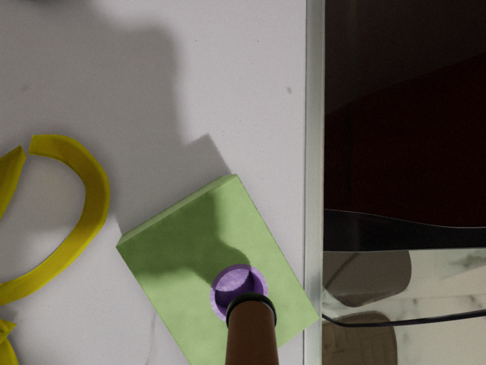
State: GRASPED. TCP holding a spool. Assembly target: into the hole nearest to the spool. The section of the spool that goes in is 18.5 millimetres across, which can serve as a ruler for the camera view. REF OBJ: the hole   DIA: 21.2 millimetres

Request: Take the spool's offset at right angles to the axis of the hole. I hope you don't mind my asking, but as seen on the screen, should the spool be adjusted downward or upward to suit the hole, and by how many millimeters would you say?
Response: Upward, 2.2 mm
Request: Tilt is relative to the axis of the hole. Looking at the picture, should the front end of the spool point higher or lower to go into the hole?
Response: lower
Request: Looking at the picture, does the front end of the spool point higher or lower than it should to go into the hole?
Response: higher
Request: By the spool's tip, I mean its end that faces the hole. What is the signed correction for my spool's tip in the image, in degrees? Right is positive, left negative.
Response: -13°
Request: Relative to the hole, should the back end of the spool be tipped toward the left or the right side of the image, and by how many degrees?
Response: Toward the right side, 13 degrees
